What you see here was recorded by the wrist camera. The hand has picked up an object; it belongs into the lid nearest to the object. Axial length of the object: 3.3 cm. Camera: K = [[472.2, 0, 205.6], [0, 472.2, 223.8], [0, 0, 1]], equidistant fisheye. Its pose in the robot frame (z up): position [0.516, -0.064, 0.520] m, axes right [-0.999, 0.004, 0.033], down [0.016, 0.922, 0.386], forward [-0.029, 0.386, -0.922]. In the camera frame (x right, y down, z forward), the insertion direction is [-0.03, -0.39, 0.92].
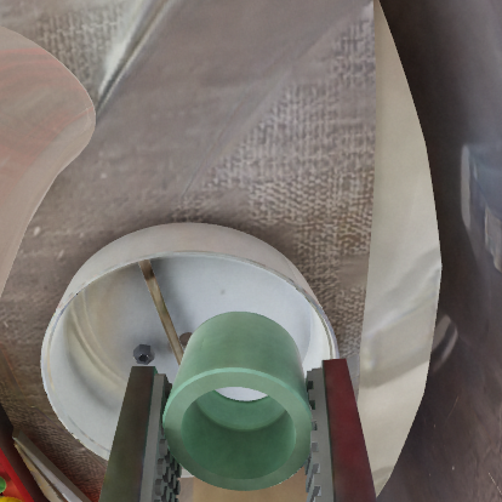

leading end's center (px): x=242, y=362
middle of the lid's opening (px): x=189, y=387
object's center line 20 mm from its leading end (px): x=240, y=403
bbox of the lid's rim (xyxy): [44, 255, 336, 473]
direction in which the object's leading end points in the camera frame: [0.10, -0.15, 0.98]
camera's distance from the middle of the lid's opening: 14.9 cm
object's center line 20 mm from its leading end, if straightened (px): x=251, y=420
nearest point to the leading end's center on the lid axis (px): x=190, y=433
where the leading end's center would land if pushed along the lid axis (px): x=236, y=317
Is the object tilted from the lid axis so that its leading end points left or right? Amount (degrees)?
7 degrees right
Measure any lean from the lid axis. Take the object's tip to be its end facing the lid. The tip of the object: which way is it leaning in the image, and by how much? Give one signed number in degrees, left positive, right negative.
-7°
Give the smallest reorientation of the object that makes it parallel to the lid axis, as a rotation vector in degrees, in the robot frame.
[-14, -7, 0]
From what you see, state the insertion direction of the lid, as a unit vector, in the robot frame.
[0.00, 0.00, -1.00]
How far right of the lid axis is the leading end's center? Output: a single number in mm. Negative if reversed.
15.0
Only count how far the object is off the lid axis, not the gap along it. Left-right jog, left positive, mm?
15.0 mm
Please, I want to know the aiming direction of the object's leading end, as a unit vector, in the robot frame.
[-0.13, 0.24, -0.96]
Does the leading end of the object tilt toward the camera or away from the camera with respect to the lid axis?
away
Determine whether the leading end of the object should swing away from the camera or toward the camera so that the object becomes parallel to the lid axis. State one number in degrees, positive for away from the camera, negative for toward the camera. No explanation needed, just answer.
-14
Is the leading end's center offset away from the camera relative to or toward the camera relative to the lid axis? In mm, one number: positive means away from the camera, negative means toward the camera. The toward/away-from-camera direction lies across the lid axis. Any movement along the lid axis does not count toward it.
-25.0
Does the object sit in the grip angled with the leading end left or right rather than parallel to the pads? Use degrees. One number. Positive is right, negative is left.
-1
